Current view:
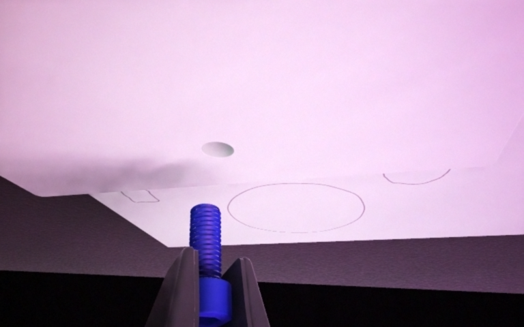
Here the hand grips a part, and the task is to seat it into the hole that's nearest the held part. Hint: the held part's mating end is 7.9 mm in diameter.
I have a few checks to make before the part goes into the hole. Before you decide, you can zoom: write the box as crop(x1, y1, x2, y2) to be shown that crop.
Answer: crop(90, 57, 360, 327)
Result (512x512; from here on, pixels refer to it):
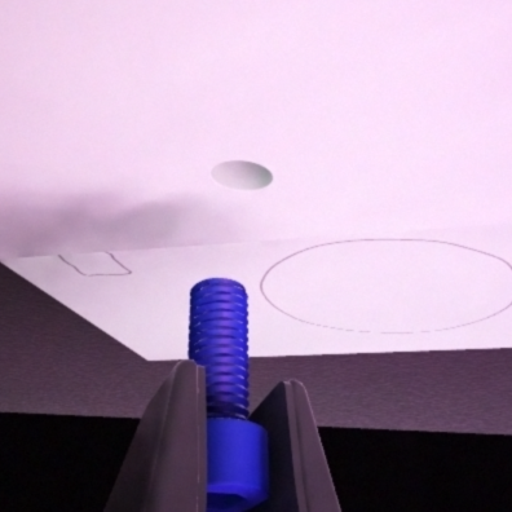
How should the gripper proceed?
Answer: Swing the part's tail end 4° left and 9° farther from the camera, pivoting on its leading end. Shift the part 1.6 mm right and 2.2 mm closer to the camera. Then slide it straight in.
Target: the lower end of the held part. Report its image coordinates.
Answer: (219, 292)
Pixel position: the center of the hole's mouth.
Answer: (241, 176)
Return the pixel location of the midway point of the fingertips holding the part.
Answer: (228, 395)
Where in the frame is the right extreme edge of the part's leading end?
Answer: (248, 292)
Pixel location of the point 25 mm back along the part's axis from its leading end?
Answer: (216, 476)
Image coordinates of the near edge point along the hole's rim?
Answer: (243, 161)
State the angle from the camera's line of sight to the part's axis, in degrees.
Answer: 60°
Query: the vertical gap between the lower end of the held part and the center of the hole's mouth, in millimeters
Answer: 17.2 mm
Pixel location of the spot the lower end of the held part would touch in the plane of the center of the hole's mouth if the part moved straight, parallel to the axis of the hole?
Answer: (229, 182)
